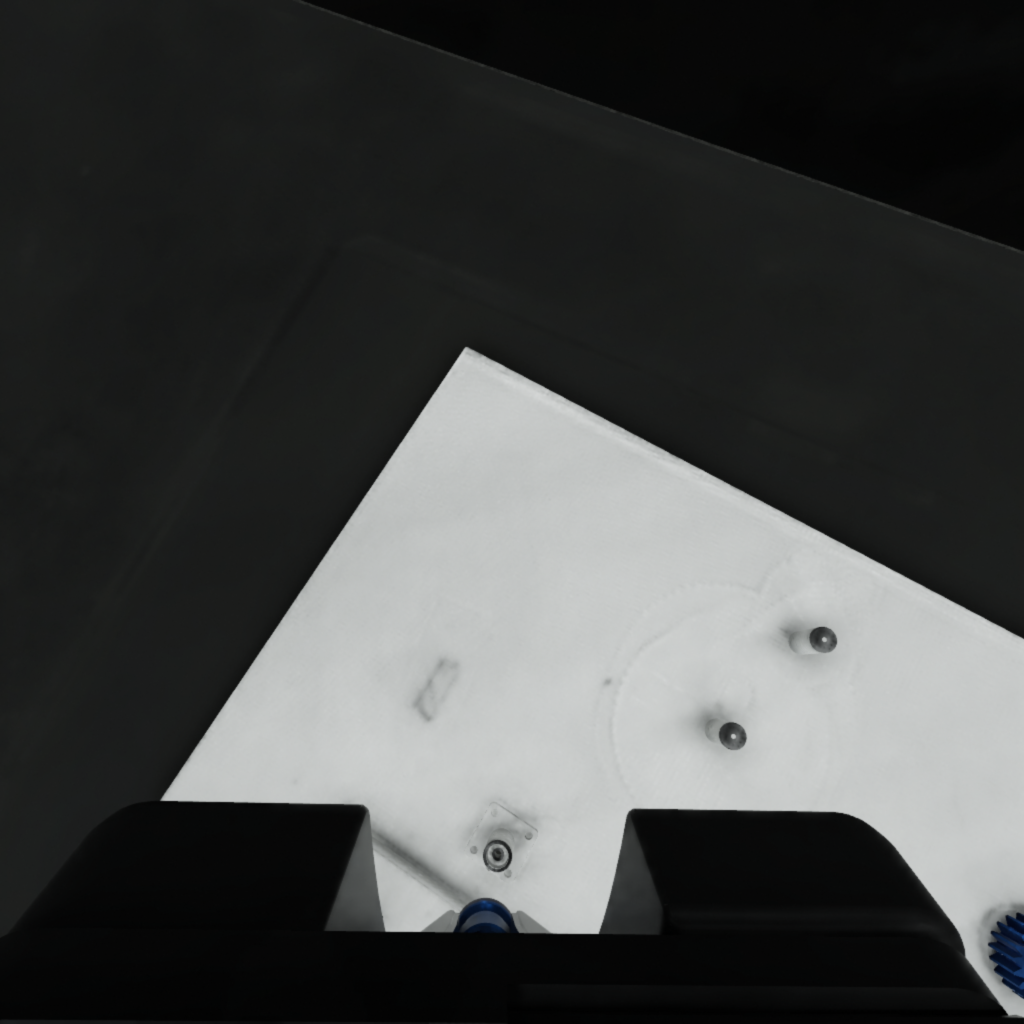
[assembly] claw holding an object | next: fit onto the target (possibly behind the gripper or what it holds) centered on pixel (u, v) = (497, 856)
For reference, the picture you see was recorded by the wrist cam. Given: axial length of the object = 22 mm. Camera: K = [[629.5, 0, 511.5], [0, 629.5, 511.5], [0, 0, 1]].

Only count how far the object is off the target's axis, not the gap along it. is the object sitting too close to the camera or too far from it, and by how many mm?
too far from the camera, 7.2 mm
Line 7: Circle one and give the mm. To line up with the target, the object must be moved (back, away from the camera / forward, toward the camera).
Forward, toward the camera, 7.2 mm
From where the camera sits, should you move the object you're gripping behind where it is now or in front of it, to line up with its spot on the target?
In front
